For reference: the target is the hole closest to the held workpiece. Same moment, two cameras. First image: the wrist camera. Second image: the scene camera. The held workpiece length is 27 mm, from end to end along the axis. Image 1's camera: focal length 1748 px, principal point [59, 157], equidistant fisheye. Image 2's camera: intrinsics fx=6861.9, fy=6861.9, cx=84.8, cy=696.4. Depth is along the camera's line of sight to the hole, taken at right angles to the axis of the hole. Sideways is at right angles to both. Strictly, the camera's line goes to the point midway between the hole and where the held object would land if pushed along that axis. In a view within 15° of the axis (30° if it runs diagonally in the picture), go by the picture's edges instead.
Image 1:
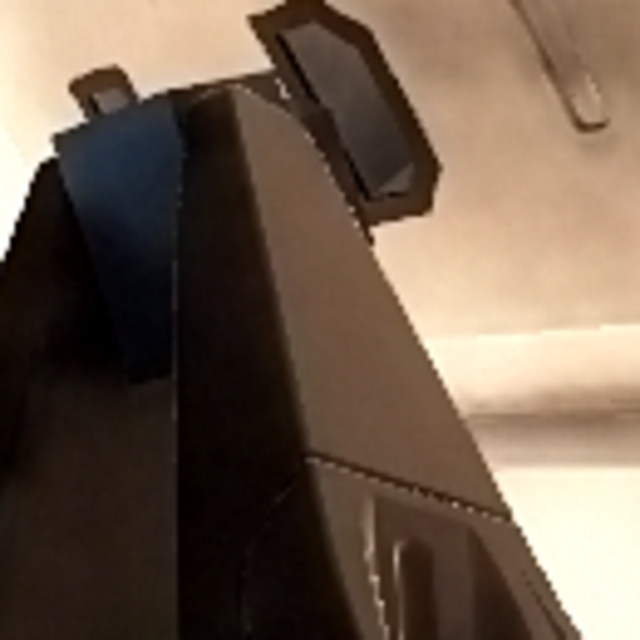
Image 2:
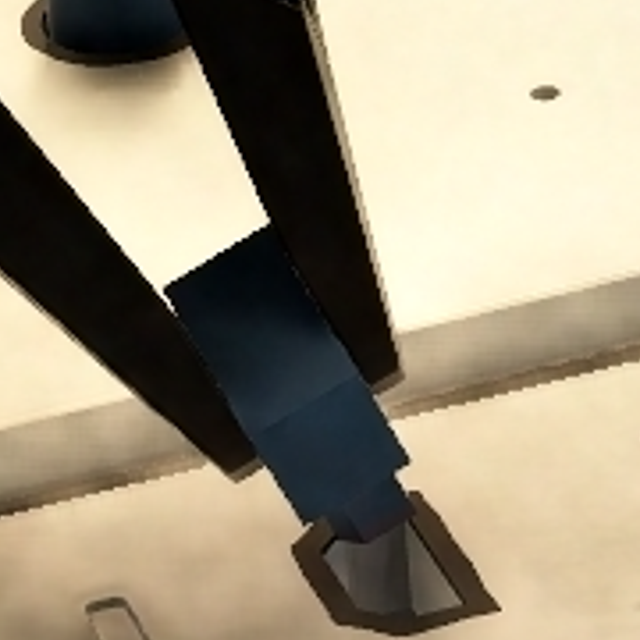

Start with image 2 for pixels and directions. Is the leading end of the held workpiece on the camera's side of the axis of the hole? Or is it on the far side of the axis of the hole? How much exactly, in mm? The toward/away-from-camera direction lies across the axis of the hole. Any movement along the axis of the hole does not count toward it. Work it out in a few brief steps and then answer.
Image 2: leading end at [348, 475], hole at [387, 567]
Image 1: leading end at [316, 188], hole at [352, 111]
Let g be the gap along the axis, d the offset away from image 2's camera, and s the offset to the right in image 2
s ≈ -3.0 mm
In image 2 it looks 9.2 mm out along the axis: 0.84 g + 0.55 d = 9.2
In image 1 it looks 3.4 mm across the axis (down is positive): 0.85 d - 0.52 s = 3.4
Solving: g = 9.5 mm, d = 2.2 mm
So: Far side, 2.2 mm
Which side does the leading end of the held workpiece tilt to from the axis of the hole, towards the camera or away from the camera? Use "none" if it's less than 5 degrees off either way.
Away
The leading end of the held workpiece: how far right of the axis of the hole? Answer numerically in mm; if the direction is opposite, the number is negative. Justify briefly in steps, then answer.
Leading end at [348, 475], hole at [387, 567]
Gap along the axis ≈ 9.6 mm
Pushed straight in, it lands at [355, 557]
Its miss has a component of 31.1 px left
Scale that way ≈ 10.28 px/mm
Offset = 31.1 / 10.28 = 3.0 mm
So: -3.0
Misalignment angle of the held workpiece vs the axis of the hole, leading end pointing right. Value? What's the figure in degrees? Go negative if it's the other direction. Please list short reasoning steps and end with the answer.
Leading end at [348, 475]
20 mm back along its center line: [282, 367]
If it were straight, that would be at [333, 298]
The difference has a component of 56.5 px left
At about 10.56 px/mm, that's 56.5 / 10.56 = 5.4 mm
Its tail end leans asin(5.4 / 20) = 16° that way, so its leading end points right
So: 16
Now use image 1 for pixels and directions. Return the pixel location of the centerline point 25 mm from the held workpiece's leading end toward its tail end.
[160, 237]
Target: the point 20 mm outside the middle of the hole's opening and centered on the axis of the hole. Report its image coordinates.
[207, 223]
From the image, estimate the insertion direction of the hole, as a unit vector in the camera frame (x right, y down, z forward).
[0.72, -0.50, 0.48]
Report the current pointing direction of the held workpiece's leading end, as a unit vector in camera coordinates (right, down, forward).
[0.60, -0.14, 0.78]
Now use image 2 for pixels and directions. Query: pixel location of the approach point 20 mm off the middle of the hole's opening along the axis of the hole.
[373, 393]
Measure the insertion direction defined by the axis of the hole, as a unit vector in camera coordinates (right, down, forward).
[0.09, 0.82, 0.56]
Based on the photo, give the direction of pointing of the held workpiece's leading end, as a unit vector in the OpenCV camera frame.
[0.34, 0.48, 0.81]
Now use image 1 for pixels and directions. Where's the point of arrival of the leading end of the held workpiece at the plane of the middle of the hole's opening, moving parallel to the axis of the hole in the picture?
[382, 135]
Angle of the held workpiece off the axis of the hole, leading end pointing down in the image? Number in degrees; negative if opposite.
11
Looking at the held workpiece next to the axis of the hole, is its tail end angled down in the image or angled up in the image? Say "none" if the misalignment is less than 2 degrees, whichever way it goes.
Up
